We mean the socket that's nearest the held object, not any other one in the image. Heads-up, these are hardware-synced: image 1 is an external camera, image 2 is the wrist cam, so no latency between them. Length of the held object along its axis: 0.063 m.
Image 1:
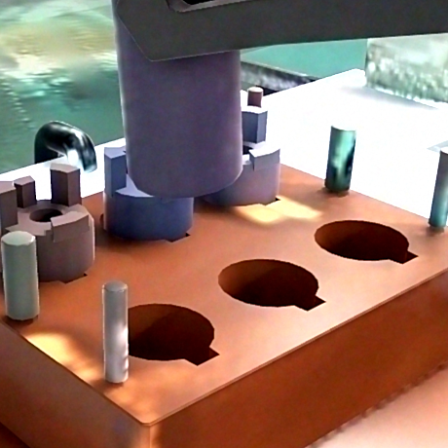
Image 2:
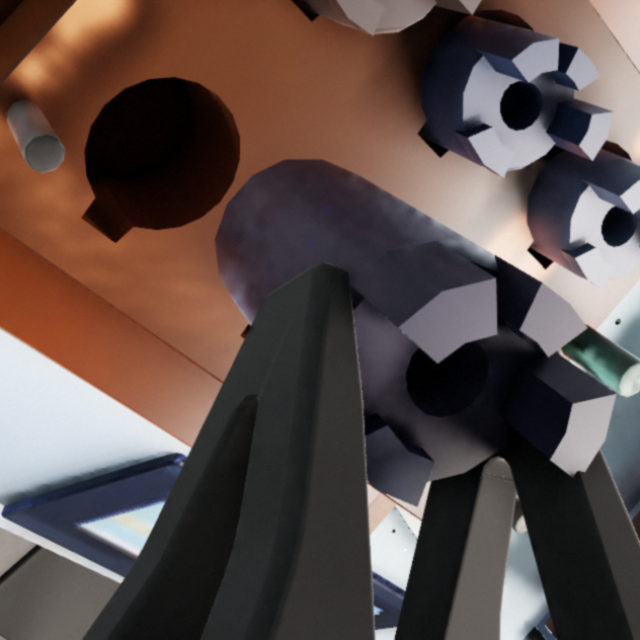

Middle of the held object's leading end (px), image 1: (185, 173)
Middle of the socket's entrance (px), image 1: (165, 333)
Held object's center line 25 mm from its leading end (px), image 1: (179, 80)
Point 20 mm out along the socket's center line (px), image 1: (166, 267)
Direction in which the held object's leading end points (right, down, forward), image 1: [0.09, 0.84, 0.54]
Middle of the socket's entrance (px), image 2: (158, 163)
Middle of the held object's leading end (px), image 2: (303, 245)
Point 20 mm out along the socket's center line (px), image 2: (186, 194)
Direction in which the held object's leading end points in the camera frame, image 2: [-0.37, -0.28, 0.89]
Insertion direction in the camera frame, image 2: [-0.43, -0.34, 0.84]
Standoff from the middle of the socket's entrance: 40.3 mm
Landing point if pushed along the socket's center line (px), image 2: (227, 175)
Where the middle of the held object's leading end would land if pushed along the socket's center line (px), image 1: (181, 309)

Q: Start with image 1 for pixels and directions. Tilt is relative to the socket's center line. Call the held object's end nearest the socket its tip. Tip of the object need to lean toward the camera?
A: Yes

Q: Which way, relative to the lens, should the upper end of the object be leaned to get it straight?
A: Away from the lens

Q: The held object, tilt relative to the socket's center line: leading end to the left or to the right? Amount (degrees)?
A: Right, 4°

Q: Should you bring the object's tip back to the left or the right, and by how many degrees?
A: The left, 4°

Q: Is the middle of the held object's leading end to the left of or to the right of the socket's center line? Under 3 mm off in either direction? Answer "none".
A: Right

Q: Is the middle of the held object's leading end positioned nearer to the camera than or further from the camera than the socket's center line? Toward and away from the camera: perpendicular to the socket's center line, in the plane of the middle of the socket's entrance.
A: Further

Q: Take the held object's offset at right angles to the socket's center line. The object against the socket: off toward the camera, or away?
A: away

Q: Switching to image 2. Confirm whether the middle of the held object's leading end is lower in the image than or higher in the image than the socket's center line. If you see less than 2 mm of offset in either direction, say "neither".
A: Lower
